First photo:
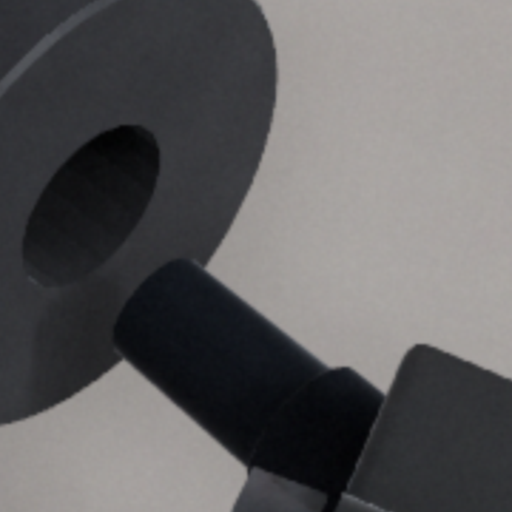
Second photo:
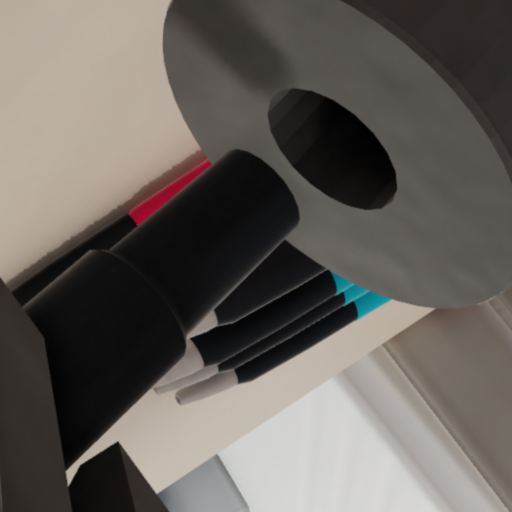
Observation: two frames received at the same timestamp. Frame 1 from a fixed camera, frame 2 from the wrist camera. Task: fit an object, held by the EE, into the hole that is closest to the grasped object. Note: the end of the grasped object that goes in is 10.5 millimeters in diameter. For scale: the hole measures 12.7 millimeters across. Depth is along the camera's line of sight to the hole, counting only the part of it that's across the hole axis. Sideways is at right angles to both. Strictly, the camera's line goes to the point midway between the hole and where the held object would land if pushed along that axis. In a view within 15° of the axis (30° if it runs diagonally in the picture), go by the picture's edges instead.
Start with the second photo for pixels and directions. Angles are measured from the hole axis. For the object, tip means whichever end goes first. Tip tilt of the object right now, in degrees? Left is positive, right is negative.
-4.5°
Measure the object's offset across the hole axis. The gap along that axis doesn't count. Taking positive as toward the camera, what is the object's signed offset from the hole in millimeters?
+2 mm
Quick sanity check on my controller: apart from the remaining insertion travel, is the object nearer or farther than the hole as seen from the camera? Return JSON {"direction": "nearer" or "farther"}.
{"direction": "nearer"}
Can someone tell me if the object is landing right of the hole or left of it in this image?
It's landing left of it.
